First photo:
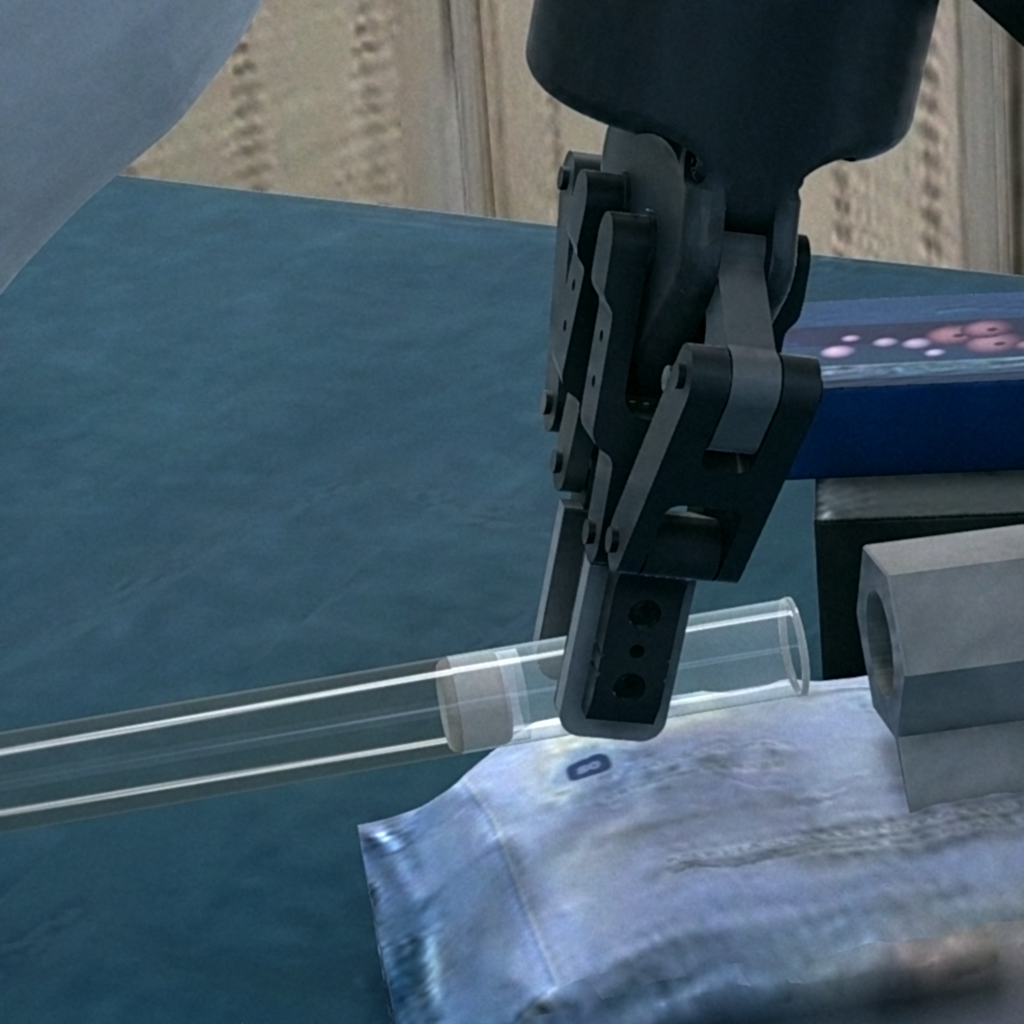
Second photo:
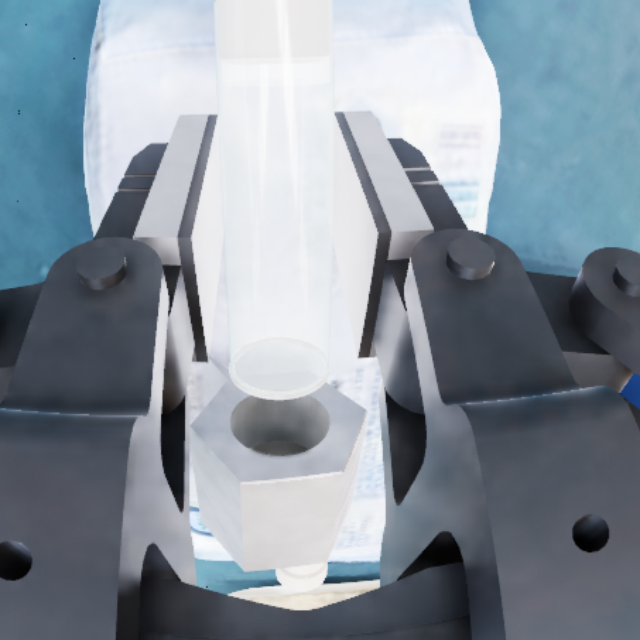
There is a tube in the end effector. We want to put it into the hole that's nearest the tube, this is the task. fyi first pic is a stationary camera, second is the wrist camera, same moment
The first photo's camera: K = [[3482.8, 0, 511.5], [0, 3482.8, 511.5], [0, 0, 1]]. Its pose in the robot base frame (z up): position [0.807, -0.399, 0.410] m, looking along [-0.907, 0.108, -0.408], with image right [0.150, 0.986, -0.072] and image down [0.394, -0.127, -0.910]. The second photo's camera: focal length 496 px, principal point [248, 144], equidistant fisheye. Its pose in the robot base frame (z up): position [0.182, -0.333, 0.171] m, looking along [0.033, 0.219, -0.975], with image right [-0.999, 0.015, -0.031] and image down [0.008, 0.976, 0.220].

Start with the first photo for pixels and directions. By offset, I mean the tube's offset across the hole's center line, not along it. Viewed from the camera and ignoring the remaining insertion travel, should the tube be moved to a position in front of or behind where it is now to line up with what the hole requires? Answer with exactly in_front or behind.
behind

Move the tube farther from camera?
Yes

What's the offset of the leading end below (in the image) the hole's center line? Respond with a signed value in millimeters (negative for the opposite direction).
-1.6

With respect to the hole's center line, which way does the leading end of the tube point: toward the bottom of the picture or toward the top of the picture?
up

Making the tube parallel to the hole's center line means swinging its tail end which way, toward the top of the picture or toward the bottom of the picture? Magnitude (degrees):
up, 2°

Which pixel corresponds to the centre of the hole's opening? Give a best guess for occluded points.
[879, 643]

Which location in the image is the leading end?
[797, 646]

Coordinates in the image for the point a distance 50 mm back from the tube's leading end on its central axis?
[558, 687]

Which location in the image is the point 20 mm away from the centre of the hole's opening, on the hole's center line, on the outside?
[784, 656]

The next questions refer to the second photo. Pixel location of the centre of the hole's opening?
[280, 420]

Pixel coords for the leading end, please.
[279, 368]

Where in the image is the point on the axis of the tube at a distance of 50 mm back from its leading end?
[276, 126]

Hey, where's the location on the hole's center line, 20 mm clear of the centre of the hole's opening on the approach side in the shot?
[281, 353]

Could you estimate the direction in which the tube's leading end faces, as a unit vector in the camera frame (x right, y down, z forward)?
[0.03, 0.98, 0.19]

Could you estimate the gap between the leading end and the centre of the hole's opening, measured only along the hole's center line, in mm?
17.3 mm

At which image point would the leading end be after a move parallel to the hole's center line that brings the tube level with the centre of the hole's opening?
[278, 426]

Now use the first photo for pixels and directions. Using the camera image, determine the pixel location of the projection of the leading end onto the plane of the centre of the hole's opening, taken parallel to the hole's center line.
[880, 635]
